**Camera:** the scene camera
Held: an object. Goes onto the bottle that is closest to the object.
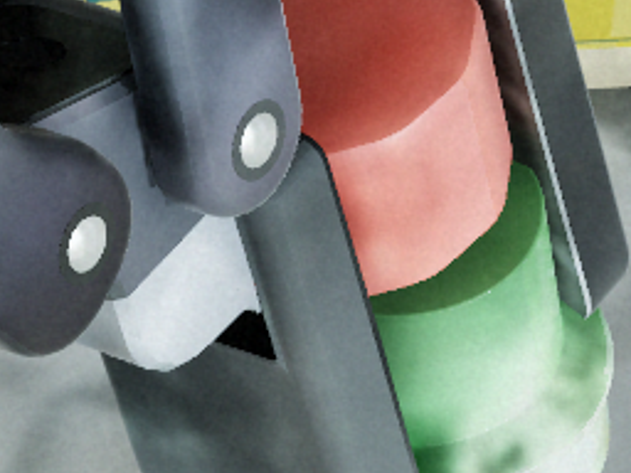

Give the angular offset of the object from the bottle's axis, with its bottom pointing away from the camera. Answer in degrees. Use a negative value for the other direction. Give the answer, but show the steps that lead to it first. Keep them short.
Bottom at (349,190)
10 mm back along its center line: (326,88)
If it were straight, that would be at (338,92)
The difference has a component of 5.2 px further from the camera
At about 9.98 px/mm, that's 5.2 / 9.98 = 0.5 mm
Its top leans asin(0.5 / 10) = 3° that way, so its bottom points nearer to the camera
Answer: -3
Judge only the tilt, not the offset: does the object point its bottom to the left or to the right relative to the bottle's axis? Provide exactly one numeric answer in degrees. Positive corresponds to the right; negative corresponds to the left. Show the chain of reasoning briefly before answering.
Bottom at (349,190)
10 mm back along its center line: (326,88)
If it were straight, that would be at (338,92)
The difference has a component of 11.3 px to the left
At about 14.15 px/mm, that's 11.3 / 14.15 = 0.8 mm
Its top leans asin(0.8 / 10) = 5° that way, so its bottom points to the right
Answer: 5
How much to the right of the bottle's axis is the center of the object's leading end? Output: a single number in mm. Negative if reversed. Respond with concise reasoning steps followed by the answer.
Bottom at (349,190), bottle at (402,214)
Gap along the axis ≈ 2.4 mm
Pushed straight on, it lands at (352,214)
Its miss has a component of 49.7 px to the left
Scale that way ≈ 13.96 px/mm
Offset = 49.7 / 13.96 = 3.6 mm
Answer: -3.6
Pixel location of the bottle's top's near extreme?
(413,317)
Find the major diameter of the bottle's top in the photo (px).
285
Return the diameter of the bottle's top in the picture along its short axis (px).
203
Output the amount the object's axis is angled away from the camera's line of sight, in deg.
48
